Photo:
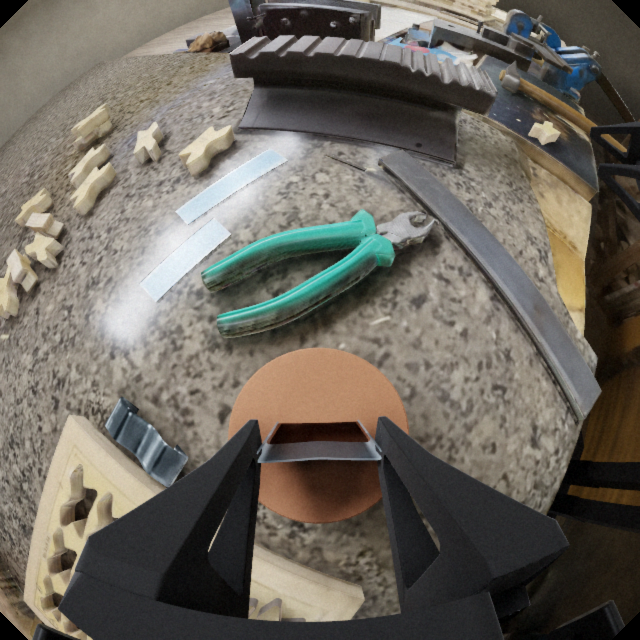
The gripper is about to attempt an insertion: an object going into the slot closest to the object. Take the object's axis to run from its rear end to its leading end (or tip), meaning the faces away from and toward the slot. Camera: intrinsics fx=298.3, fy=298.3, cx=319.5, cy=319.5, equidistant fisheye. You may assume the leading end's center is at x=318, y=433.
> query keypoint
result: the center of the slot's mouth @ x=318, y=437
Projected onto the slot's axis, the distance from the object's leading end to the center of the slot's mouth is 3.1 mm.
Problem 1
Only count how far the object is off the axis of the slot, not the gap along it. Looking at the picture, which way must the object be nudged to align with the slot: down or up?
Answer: Down

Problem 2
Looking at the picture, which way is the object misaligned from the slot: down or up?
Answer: Up

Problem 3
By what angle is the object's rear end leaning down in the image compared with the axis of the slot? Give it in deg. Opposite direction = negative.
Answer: 11.6

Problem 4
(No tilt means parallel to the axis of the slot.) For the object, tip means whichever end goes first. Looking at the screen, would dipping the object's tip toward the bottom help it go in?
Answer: Yes
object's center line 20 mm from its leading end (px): x=318, y=446
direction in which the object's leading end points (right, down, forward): [-0.02, 0.13, 0.99]
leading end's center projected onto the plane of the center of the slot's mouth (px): x=318, y=433
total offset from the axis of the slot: 2 mm
